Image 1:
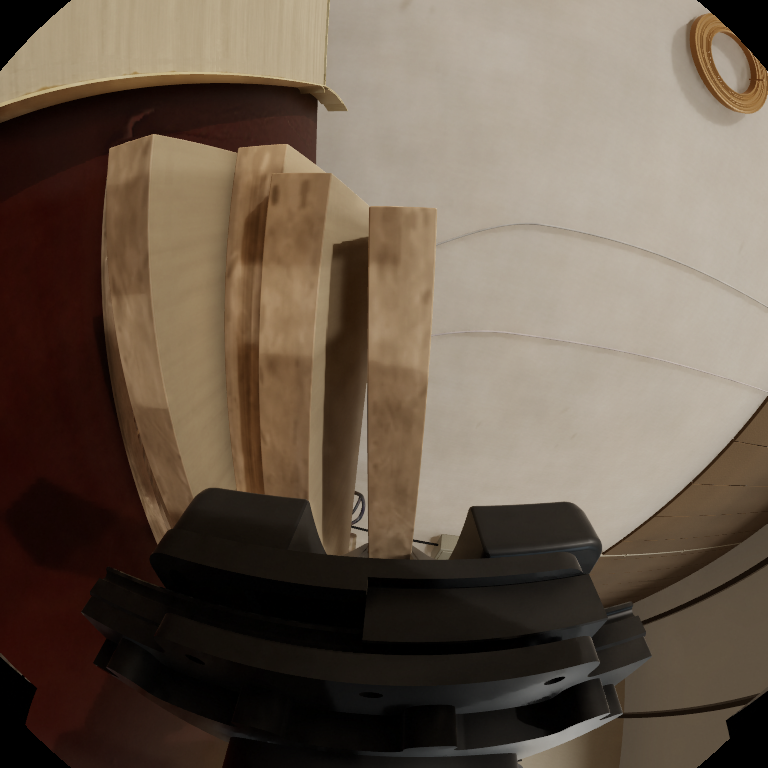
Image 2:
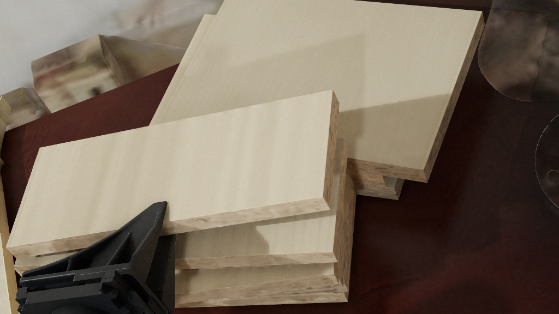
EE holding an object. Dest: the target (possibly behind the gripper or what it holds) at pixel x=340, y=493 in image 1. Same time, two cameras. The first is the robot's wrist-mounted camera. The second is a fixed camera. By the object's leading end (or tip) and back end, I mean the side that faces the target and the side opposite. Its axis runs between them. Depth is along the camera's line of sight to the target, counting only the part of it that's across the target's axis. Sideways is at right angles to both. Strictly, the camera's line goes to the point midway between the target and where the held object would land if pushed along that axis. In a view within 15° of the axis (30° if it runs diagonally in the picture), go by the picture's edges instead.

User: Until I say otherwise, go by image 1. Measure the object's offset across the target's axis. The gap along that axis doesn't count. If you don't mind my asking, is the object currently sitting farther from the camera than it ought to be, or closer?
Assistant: farther
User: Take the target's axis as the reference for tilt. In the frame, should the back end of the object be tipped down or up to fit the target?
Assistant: down
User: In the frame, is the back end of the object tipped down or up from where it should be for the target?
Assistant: up
